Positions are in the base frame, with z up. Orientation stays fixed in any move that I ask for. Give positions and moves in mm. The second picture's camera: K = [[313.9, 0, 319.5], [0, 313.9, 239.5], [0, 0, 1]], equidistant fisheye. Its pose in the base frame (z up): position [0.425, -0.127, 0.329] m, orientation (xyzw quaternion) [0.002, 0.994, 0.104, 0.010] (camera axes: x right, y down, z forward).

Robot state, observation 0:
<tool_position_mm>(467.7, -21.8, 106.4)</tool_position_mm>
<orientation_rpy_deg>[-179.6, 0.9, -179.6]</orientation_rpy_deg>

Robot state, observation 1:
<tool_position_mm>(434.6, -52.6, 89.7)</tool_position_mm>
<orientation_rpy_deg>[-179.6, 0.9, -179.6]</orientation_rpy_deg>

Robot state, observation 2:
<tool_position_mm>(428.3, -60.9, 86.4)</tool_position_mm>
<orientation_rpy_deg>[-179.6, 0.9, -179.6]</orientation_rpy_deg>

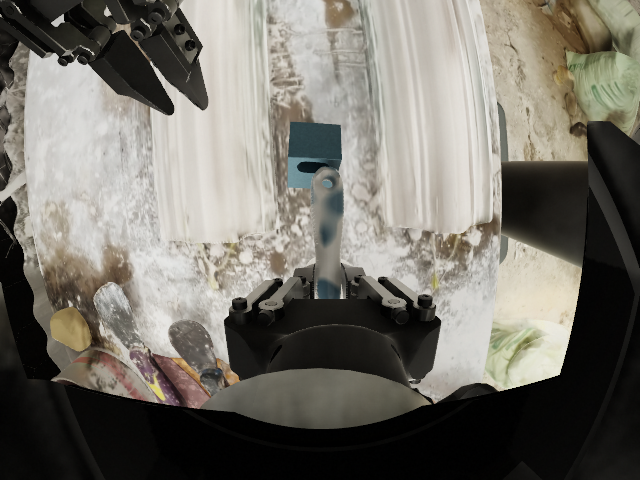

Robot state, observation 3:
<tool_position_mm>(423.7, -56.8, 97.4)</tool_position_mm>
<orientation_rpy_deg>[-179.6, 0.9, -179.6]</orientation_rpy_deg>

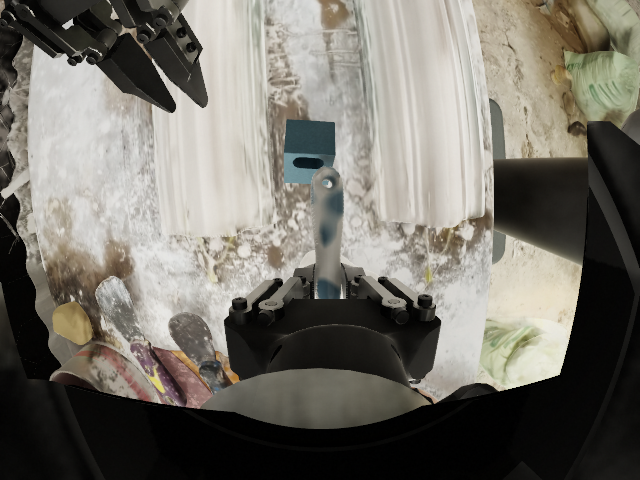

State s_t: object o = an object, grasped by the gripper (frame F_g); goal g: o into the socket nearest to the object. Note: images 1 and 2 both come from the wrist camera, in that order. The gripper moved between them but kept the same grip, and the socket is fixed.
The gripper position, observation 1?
(434.6, -52.6, 89.7)

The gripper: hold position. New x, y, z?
(423.7, -56.8, 97.4)
